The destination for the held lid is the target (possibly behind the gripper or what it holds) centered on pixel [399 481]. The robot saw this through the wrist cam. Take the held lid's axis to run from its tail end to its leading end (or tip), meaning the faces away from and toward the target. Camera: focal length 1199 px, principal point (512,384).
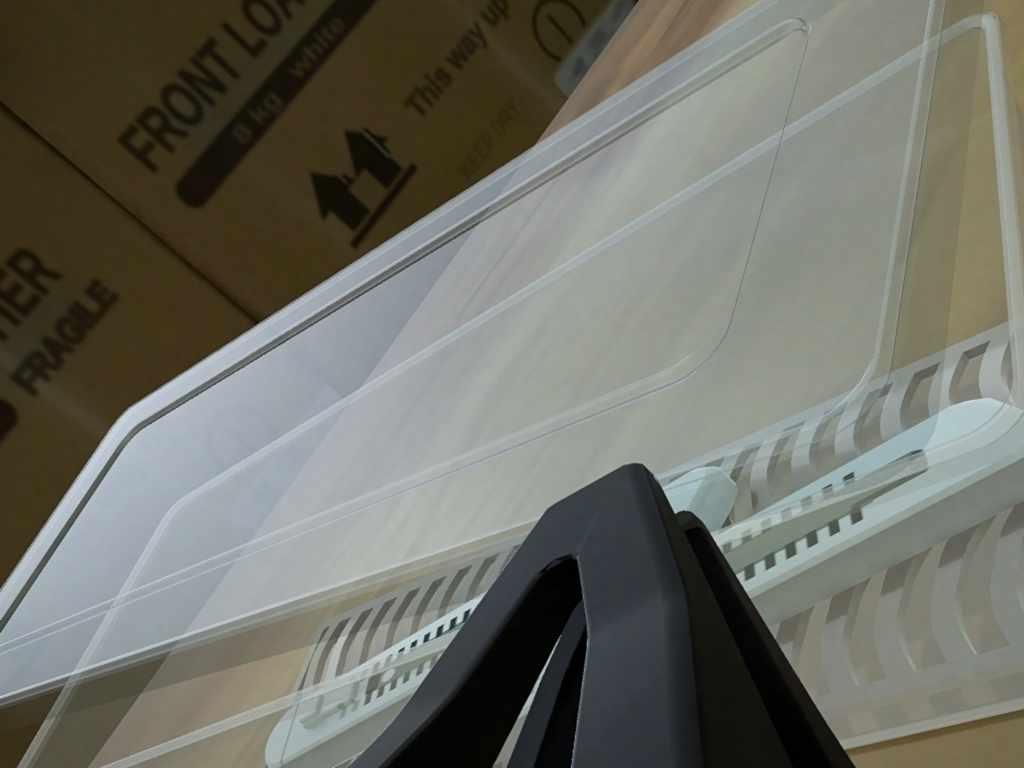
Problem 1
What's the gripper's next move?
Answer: Turn the held lid 6.3 deg counterclockwise, as seen from its tail end. Move the held lid 2 mm up in the image and 7 mm away from the camera. Then guide it straight on.
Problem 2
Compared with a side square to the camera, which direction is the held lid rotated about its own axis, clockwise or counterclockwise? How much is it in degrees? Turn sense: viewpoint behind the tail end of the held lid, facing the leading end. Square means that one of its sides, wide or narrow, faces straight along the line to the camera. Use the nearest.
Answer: counterclockwise, 34.4 deg
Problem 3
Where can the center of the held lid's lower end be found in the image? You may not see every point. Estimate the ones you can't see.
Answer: (328,437)
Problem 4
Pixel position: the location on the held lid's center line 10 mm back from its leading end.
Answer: (292,407)
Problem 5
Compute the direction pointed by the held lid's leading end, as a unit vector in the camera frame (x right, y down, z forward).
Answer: [0.68, 0.62, 0.39]
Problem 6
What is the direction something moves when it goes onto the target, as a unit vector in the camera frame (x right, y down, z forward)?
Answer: [0.68, 0.63, 0.38]
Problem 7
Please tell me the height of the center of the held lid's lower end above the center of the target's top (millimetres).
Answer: 21 mm
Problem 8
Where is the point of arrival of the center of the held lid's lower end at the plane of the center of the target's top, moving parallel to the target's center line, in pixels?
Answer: (401,498)
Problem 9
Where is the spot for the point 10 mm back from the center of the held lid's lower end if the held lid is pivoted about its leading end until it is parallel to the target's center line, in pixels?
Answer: (292,407)
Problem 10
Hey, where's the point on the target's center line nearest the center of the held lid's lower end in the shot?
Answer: (328,421)
